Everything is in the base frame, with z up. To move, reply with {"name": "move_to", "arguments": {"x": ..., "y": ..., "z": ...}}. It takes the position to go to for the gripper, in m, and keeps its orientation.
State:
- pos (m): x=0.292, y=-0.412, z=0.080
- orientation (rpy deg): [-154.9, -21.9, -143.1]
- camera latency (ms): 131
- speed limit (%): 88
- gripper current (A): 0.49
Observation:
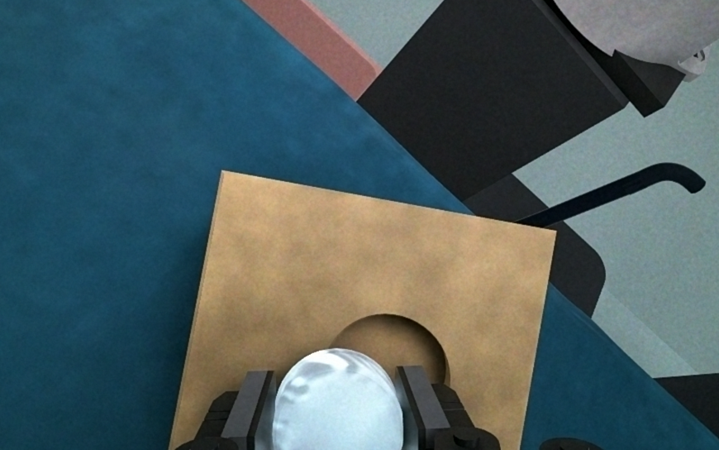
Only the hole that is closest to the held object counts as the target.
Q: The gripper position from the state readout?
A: x=0.292, y=-0.412, z=0.080
